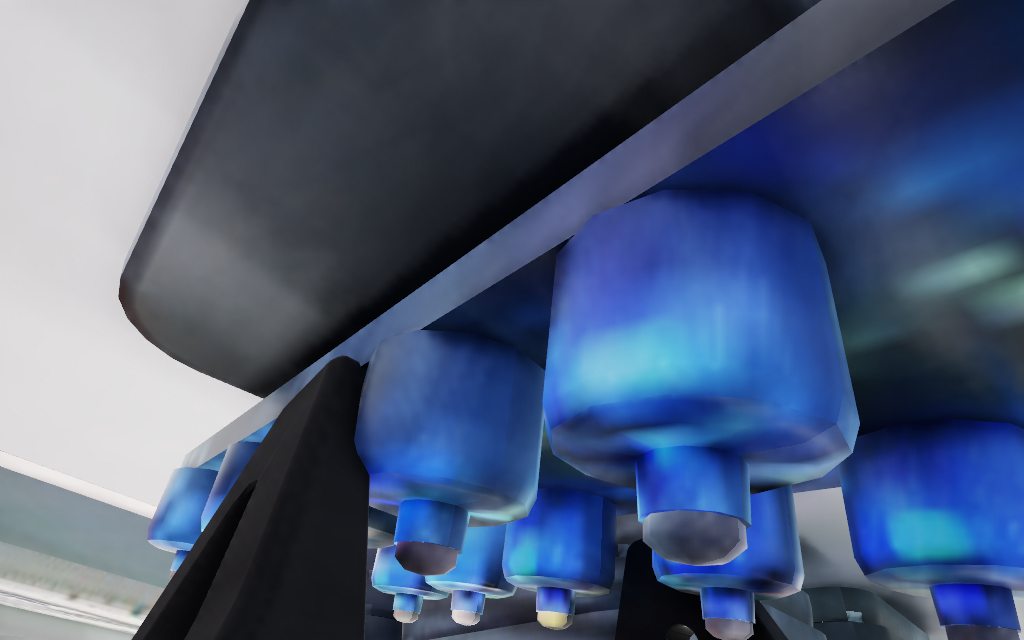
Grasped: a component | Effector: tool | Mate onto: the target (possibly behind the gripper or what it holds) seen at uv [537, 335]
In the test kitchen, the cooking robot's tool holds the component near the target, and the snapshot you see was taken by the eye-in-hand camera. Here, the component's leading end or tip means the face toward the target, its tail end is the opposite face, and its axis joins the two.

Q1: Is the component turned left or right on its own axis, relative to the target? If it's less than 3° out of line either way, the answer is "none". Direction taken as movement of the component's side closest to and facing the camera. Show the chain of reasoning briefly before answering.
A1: Across its leading end, its midline runs from [351, 336] to [666, 474]
Matched to the target, that would run from [350, 336] to [667, 474]
So it's rolled about 0°
So: none
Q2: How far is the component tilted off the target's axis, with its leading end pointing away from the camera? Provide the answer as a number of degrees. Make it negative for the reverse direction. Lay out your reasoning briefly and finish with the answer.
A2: If it were straight, the component would be seen about 59° from end-on
It's seen about 68° from end-on
Its tail end leans 68 - 59 = 9° away from the camera, so its leading end points toward the camera
So: -9
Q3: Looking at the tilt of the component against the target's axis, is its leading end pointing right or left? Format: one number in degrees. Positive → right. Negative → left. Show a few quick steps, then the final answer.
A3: Leading end at [537, 418]
20 mm back along its center line: [523, 560]
If it were straight, that would be at [531, 554]
The difference has a component of 7.8 px left
At about 7.72 px/mm, that's 7.8 / 7.72 = 1.0 mm
Its tail end leans asin(1.0 / 20) = 3° that way, so its leading end points right
So: 3
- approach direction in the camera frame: [0.07, -0.76, 0.65]
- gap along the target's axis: 16.2 mm
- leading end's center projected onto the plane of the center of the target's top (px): [541, 334]
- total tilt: 10°
